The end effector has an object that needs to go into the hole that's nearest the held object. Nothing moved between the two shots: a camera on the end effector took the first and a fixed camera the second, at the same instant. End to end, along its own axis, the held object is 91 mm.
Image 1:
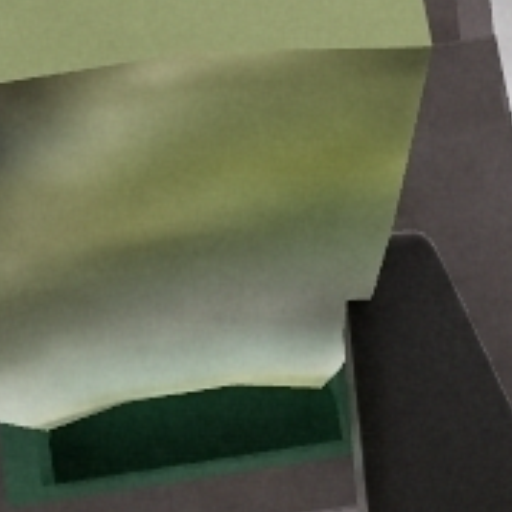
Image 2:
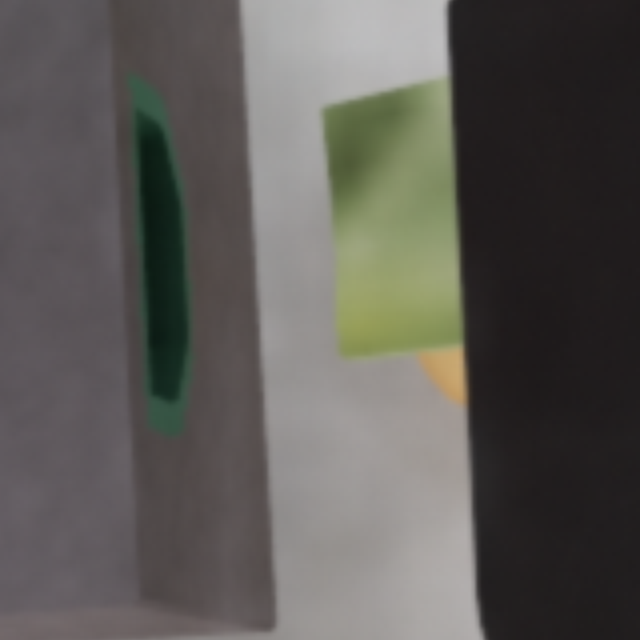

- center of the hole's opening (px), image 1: [184, 399]
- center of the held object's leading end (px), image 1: [178, 370]
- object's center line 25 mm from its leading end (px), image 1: [155, 313]
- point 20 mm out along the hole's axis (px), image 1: [169, 350]
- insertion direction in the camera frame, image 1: [0.09, 0.32, 0.94]
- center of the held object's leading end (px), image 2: [333, 238]
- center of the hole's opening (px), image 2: [164, 261]
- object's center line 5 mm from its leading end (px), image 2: [406, 226]
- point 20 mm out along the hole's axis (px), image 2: [447, 219]
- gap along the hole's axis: 0.0122 m
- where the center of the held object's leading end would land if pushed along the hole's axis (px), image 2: [164, 263]
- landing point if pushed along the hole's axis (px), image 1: [186, 398]
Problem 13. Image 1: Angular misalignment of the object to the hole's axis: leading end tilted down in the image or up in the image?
up
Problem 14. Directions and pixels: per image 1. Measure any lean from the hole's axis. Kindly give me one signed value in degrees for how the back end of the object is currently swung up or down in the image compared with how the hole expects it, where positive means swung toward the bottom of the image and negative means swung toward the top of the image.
+2°
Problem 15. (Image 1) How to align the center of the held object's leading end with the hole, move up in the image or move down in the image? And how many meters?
0.0000 m
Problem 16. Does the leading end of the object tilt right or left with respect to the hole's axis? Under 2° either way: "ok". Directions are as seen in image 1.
ok
